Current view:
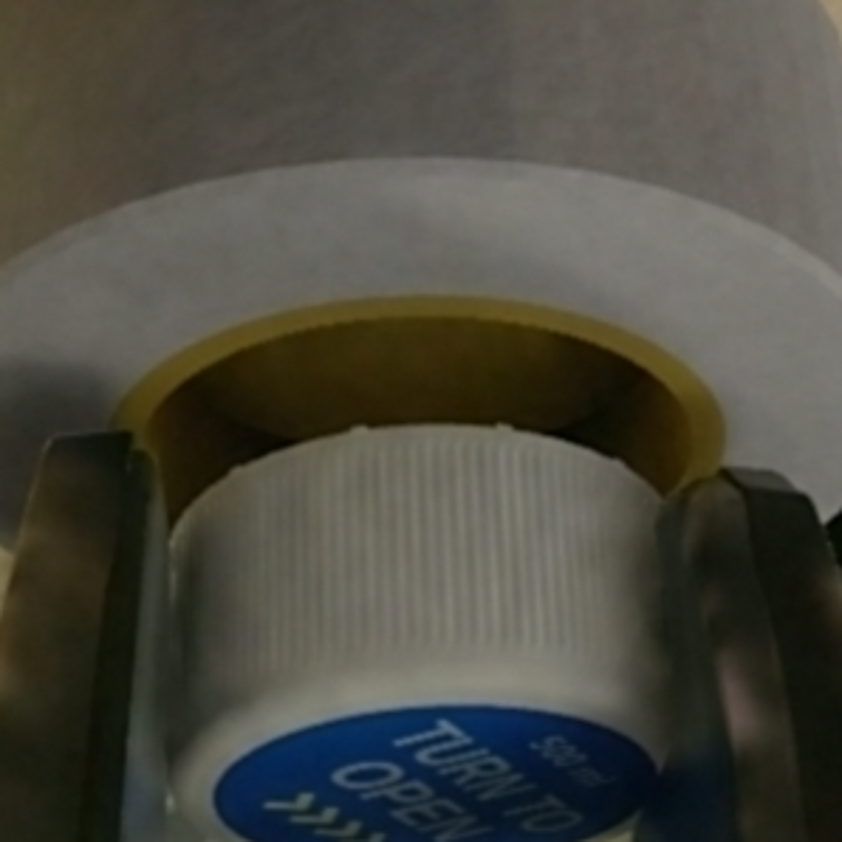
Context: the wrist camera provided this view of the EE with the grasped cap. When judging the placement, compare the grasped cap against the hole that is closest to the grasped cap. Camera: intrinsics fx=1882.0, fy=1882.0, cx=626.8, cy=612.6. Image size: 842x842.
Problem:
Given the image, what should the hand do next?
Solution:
Tilt the grasped cap's back end 4° away from the viewer, pivoting on its leading end. Move the grasped cap 6 mm toward the viewer. Then slide it straight in.
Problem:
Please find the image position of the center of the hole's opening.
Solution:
[421, 463]
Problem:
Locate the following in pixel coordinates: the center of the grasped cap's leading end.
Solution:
[427, 557]
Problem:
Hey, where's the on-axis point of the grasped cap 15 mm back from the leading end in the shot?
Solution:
[437, 791]
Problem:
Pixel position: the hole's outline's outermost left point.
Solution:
[142, 472]
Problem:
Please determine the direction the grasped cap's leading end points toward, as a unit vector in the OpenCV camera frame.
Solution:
[-0.09, -0.89, 0.45]
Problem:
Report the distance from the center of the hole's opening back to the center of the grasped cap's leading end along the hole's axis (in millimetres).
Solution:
3 mm
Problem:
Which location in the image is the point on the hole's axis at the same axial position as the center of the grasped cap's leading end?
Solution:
[423, 510]
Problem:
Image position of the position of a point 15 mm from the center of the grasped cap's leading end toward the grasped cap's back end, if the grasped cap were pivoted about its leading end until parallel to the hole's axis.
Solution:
[436, 797]
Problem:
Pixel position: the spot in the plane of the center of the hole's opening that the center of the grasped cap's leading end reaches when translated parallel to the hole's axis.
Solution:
[425, 513]
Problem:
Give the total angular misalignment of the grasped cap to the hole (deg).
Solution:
4°
